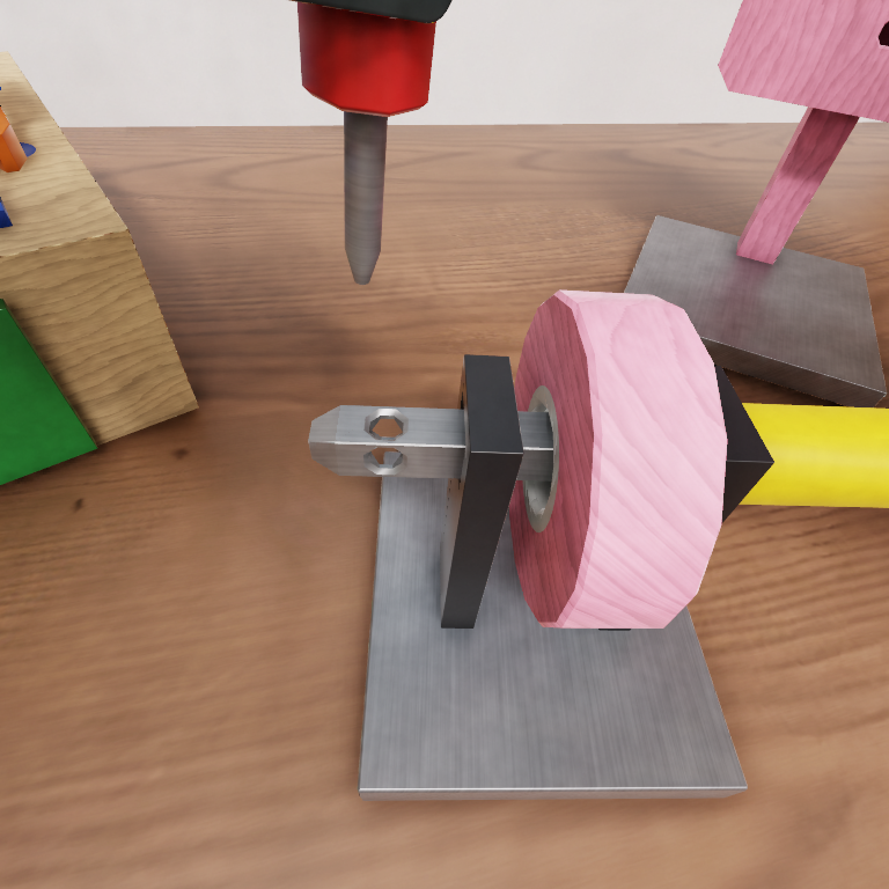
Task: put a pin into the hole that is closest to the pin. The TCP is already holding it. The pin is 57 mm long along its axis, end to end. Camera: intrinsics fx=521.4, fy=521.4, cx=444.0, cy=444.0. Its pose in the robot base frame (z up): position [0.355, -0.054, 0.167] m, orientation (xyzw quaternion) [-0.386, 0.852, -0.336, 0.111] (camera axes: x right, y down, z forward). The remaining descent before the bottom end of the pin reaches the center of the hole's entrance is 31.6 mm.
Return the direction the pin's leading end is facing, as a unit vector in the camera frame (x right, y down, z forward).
[-0.14, 0.63, 0.76]

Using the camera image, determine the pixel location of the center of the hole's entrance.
(386, 424)

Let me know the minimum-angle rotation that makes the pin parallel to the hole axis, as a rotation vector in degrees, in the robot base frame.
[-2, 4, 0]

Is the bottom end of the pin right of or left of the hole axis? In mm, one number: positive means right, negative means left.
-3.5

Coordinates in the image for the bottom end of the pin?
(361, 281)

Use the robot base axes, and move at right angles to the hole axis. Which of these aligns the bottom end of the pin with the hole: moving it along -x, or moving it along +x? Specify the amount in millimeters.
4.2 mm -x

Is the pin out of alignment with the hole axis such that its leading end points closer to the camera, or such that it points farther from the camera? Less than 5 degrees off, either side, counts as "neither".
neither

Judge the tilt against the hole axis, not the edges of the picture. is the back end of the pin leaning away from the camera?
no

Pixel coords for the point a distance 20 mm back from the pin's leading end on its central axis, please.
(365, 153)

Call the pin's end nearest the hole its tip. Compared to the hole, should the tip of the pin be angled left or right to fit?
Right.

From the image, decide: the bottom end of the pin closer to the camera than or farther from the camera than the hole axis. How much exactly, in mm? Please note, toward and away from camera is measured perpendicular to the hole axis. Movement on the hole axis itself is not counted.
2.6 mm farther

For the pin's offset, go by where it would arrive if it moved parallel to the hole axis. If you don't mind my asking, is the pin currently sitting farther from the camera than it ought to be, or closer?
farther
